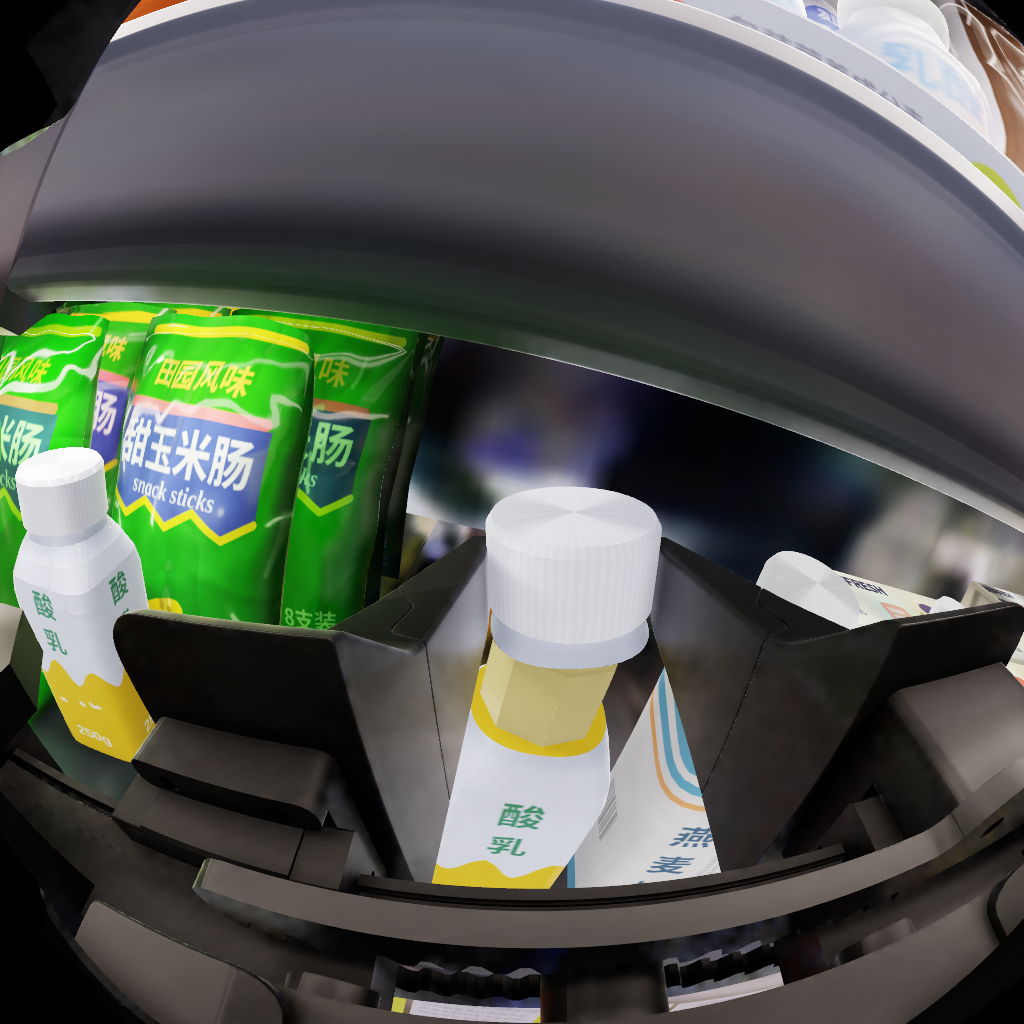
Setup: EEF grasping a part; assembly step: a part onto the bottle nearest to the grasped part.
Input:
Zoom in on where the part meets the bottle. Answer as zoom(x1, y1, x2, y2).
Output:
zoom(430, 500, 700, 770)
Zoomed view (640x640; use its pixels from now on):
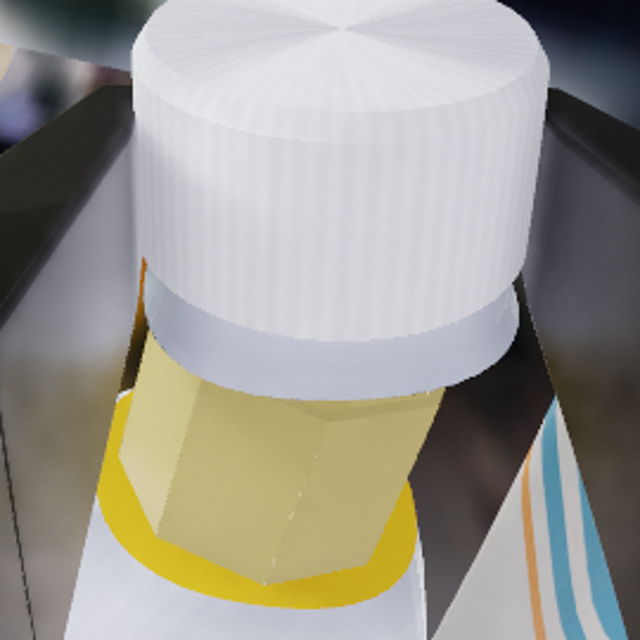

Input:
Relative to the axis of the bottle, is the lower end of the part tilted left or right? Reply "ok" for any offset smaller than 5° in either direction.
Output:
right

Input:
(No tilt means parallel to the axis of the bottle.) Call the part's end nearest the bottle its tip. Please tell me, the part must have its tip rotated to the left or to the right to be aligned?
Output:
To the left.

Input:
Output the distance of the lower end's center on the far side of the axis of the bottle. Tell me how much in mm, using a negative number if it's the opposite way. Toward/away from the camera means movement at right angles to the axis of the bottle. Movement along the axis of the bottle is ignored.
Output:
+0.2
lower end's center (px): (329, 283)
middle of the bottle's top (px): (315, 318)
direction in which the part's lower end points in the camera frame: [0.01, 0.93, 0.36]
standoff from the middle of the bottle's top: 4.3 mm
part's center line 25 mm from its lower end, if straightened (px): (403, 51)
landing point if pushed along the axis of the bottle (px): (318, 318)
